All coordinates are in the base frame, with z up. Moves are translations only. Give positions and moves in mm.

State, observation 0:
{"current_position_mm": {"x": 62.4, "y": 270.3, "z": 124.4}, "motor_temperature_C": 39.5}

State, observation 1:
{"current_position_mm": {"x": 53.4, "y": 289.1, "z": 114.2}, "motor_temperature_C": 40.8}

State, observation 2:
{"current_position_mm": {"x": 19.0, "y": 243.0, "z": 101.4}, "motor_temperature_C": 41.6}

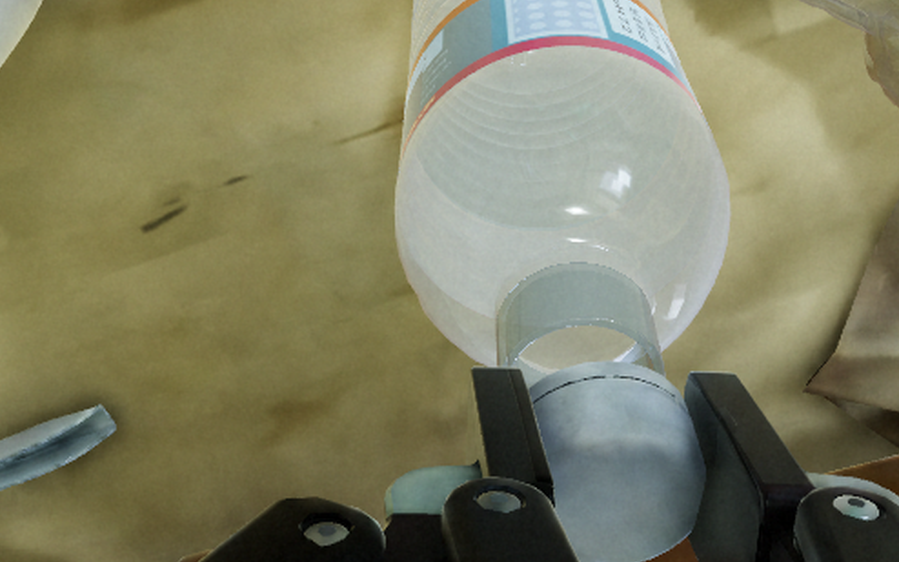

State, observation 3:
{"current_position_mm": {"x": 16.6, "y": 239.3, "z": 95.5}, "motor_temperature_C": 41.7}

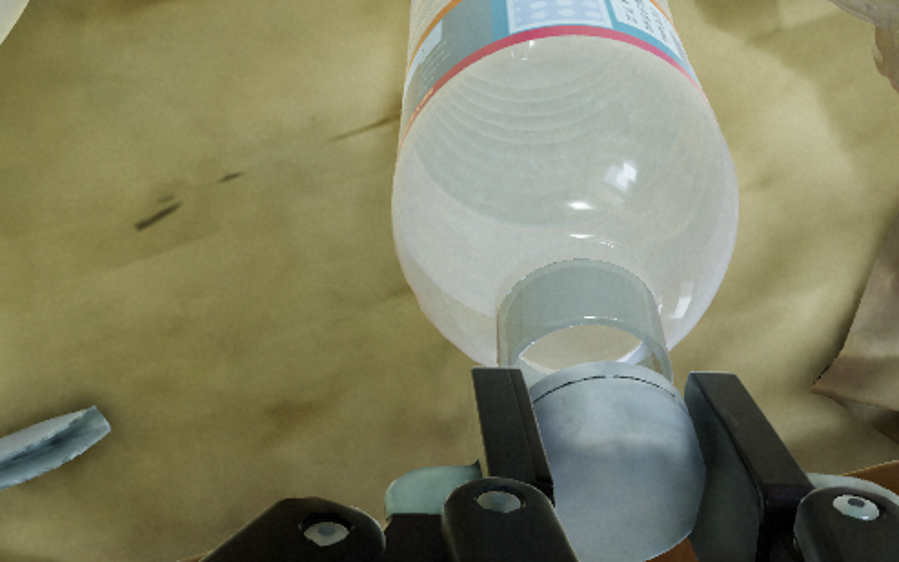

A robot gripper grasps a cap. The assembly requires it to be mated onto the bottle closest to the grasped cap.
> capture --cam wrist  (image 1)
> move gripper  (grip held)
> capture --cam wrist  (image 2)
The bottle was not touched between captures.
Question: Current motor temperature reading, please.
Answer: 41.7 C
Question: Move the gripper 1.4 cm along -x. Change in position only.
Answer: {"x": -14.0, "y": 0.0, "z": 0.0}
